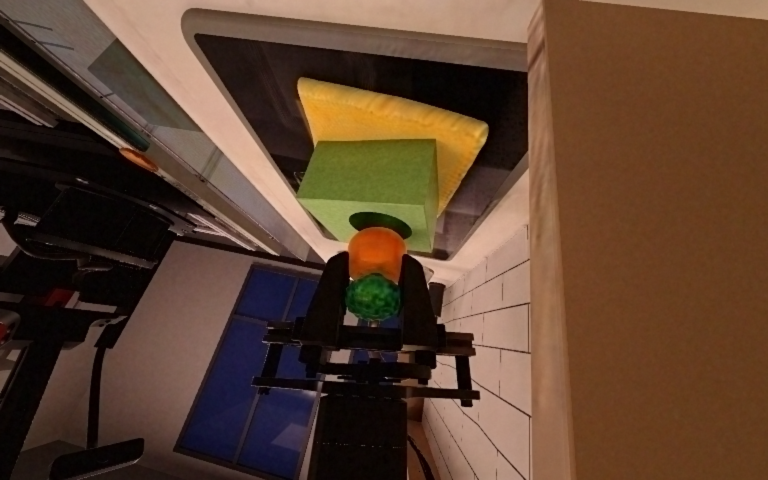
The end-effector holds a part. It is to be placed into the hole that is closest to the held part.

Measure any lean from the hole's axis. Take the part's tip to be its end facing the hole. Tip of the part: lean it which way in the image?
Right
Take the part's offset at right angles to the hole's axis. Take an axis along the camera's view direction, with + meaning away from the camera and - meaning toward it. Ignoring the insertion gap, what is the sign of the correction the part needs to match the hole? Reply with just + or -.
-
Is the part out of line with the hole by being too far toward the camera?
No
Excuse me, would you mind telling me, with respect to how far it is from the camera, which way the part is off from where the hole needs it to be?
Too far from the camera
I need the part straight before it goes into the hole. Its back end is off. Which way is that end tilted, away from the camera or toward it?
Toward the camera.
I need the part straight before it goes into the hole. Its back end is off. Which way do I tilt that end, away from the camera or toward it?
Away from the camera.
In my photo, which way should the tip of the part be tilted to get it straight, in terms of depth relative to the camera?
Toward the camera
